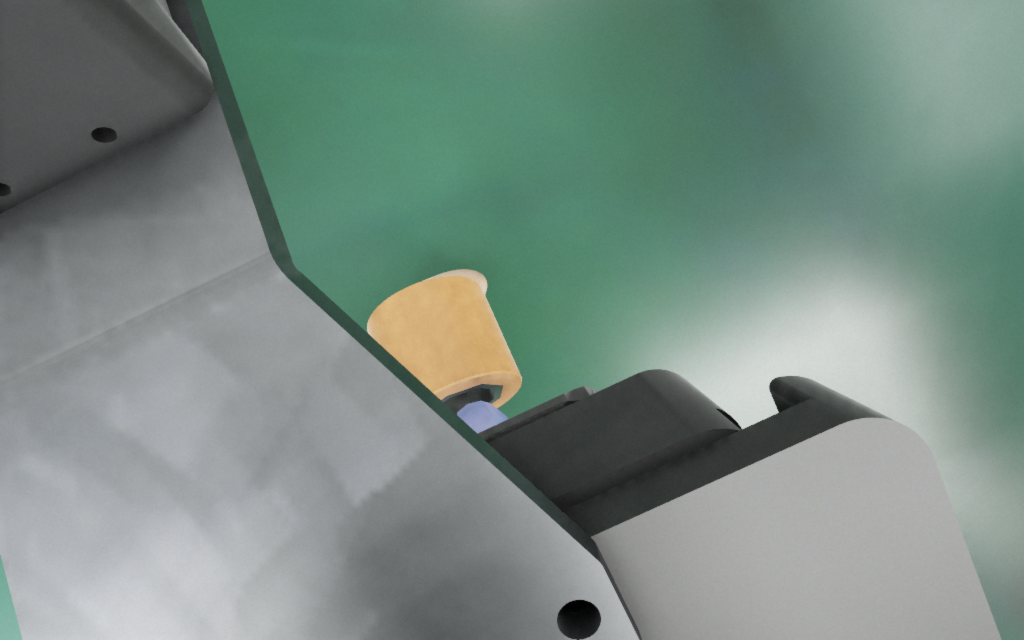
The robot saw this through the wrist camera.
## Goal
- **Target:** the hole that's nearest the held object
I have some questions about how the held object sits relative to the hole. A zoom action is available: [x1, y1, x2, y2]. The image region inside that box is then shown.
[410, 320, 540, 450]
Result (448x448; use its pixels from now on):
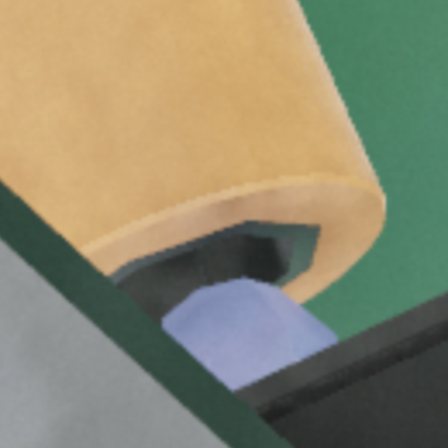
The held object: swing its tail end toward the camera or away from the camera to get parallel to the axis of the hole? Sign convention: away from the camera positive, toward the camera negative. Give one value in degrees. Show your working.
If it were straight, the held object would be seen about 73° from end-on
It's seen about 59° from end-on
Its tail end leans 73 - 59 = 14° toward the camera, so its leading end points away from the camera
=> +14
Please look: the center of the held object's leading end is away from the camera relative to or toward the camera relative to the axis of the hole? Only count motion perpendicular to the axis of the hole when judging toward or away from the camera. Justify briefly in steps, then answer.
Leading end at (221, 315), hole at (182, 294)
Gap along the axis ≈ 2.3 mm
Pushed straight in, it lands at (211, 289)
Its miss has a component of 6.7 px away from the camera
Scale that way ≈ 3.95 px/mm
Offset = 6.7 / 3.95 = 1.7 mm
=> away
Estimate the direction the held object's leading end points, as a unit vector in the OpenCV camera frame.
[-0.31, -0.72, 0.61]
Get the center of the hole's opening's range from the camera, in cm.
15.7 cm
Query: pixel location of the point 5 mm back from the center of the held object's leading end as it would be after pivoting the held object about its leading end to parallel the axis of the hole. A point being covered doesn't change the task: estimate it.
(244, 373)
